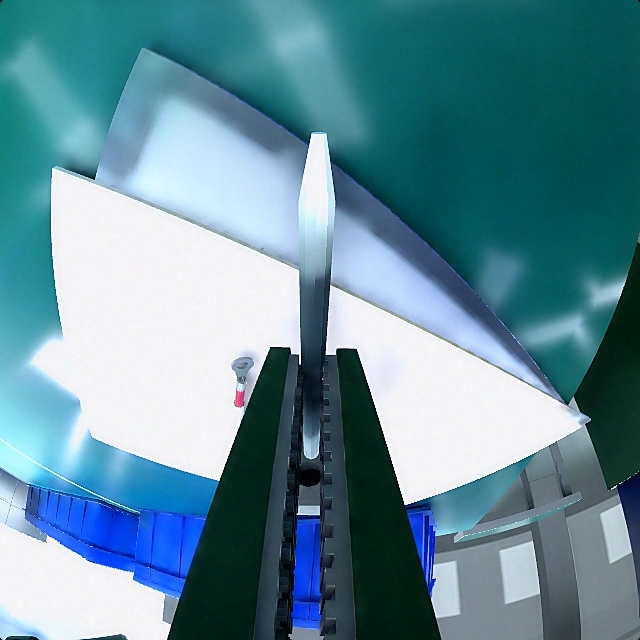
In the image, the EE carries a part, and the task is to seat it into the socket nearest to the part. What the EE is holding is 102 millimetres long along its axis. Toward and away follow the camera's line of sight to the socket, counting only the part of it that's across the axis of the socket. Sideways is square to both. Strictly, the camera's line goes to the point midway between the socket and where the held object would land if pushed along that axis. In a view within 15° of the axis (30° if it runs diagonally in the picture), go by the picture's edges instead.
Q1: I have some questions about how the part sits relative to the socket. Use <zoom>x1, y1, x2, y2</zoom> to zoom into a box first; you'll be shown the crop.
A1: <zoom>260, 400, 360, 500</zoom>
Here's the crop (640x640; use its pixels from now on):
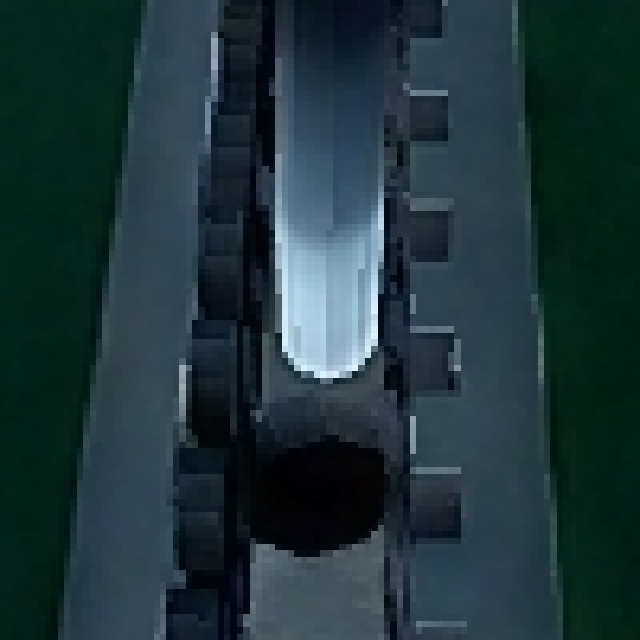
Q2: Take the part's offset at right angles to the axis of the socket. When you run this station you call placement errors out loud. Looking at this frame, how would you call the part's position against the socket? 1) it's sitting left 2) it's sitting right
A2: 2
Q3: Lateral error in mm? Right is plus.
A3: 3.8 mm
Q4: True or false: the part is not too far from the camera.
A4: False
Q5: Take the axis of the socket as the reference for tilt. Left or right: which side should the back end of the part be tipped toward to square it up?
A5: Left
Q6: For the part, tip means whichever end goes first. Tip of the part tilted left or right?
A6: Left
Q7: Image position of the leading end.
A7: (328, 341)
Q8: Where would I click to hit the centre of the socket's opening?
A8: (311, 473)
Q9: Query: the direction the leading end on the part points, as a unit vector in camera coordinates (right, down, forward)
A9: [-0.03, 0.72, 0.69]
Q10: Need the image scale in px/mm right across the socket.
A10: 15.8
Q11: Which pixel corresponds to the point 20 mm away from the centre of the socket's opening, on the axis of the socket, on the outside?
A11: (265, 369)
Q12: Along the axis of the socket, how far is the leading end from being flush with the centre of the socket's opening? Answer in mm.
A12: 14.8 mm
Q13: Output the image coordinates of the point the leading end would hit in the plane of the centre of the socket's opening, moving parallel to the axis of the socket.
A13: (355, 420)
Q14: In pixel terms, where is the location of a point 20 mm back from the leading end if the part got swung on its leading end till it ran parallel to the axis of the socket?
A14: (279, 199)
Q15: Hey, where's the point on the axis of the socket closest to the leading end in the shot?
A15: (279, 399)
